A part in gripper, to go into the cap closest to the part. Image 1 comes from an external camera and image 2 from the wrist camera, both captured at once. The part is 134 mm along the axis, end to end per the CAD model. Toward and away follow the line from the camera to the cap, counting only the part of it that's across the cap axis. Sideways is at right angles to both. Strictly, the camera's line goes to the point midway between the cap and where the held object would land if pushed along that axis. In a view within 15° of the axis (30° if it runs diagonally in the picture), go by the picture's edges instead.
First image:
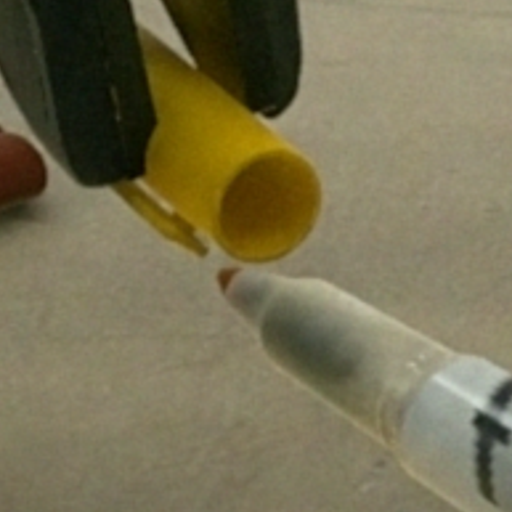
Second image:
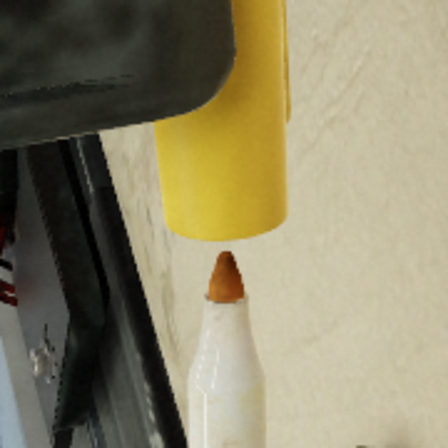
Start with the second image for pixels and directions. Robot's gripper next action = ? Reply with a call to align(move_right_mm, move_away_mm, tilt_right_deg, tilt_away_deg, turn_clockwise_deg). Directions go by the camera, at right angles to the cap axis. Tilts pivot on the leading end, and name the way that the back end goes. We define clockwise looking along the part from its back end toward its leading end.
align(0.3, -7.8, 4, 5, 0)
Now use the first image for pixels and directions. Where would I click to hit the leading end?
(222, 274)
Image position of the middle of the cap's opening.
(267, 207)
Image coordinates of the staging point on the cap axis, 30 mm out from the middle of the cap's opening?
(441, 354)
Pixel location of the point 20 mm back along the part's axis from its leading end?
(349, 354)
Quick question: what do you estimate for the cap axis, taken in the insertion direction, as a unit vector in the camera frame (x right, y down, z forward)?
[-0.51, -0.42, 0.75]
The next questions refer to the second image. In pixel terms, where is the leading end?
(226, 251)
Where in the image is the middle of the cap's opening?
(226, 216)
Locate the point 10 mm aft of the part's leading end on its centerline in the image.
(227, 347)
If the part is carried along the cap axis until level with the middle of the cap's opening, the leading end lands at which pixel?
(220, 184)
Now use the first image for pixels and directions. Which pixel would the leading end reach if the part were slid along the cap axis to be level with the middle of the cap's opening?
(187, 242)
